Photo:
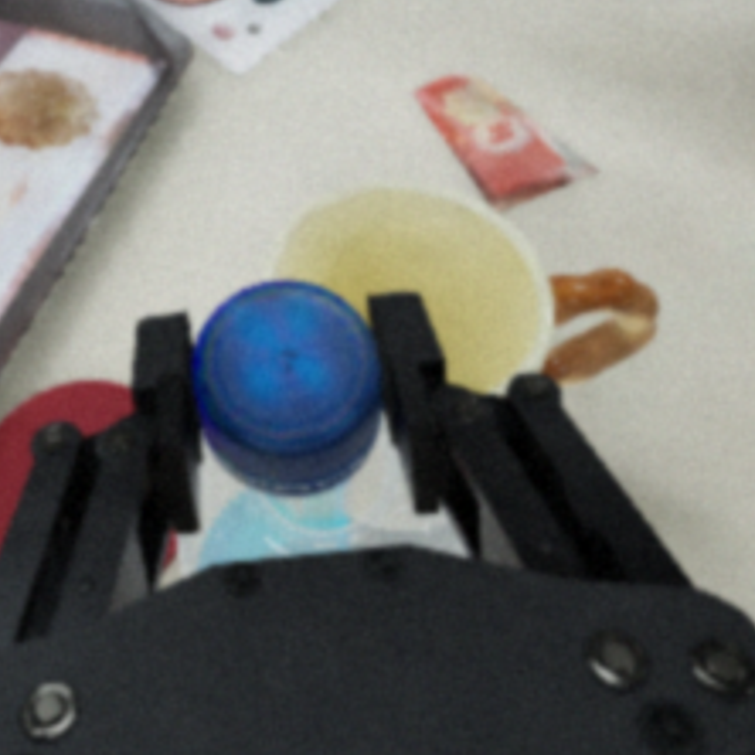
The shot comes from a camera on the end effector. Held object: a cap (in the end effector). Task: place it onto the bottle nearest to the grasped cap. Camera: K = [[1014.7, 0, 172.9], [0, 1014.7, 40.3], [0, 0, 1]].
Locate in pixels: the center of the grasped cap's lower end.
(289, 406)
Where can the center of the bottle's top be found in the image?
(317, 427)
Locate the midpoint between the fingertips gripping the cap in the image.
(280, 331)
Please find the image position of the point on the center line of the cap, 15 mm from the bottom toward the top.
(285, 364)
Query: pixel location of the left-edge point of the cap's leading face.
(199, 408)
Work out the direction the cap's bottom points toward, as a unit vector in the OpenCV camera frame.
[0.12, 0.71, 0.70]
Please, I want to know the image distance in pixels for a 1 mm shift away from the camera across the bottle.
5.0
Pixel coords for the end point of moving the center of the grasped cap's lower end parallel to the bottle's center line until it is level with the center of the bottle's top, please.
(293, 463)
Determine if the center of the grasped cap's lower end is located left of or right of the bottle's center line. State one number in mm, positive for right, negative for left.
-5.0
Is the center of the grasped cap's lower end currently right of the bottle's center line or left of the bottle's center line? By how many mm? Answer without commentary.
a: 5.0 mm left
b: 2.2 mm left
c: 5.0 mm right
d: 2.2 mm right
a
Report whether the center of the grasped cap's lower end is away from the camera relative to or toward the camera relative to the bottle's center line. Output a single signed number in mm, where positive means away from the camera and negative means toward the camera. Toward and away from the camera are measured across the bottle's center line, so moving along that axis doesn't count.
-7.0
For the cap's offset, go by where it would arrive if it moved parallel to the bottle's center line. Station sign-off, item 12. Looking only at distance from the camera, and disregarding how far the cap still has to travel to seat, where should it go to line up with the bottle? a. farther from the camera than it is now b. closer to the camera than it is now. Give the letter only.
a
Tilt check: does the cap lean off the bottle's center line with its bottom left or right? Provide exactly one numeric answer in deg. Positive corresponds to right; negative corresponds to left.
0
